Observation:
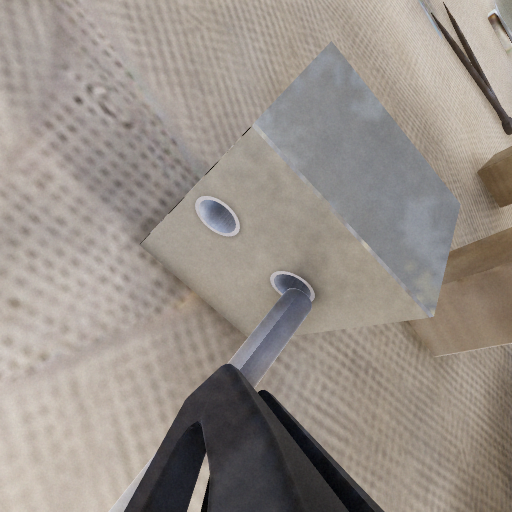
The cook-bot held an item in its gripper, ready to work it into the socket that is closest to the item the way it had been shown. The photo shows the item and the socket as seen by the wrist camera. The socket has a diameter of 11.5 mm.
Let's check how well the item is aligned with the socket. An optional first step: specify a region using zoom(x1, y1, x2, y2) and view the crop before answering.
zoom(230, 270, 370, 410)
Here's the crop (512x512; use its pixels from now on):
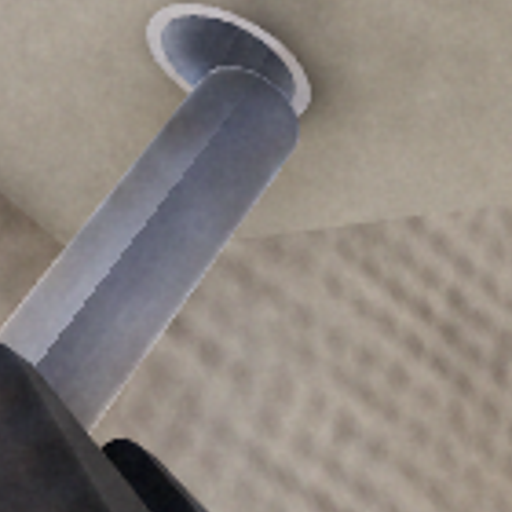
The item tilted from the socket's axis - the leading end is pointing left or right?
Right
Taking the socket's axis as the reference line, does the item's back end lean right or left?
Left
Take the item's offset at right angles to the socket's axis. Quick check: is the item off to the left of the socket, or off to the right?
It's off to the right.
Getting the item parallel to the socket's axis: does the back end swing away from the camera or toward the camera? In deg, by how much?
Toward, 1°
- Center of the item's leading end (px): (259, 98)
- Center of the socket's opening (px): (226, 65)
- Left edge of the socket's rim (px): (161, 30)
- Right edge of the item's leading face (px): (306, 131)
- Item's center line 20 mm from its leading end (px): (110, 294)
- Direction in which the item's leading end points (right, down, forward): [0.59, -0.64, 0.49]
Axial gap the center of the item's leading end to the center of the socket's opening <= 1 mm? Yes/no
Yes
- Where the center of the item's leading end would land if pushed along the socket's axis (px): (264, 88)
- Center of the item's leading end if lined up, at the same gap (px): (221, 74)
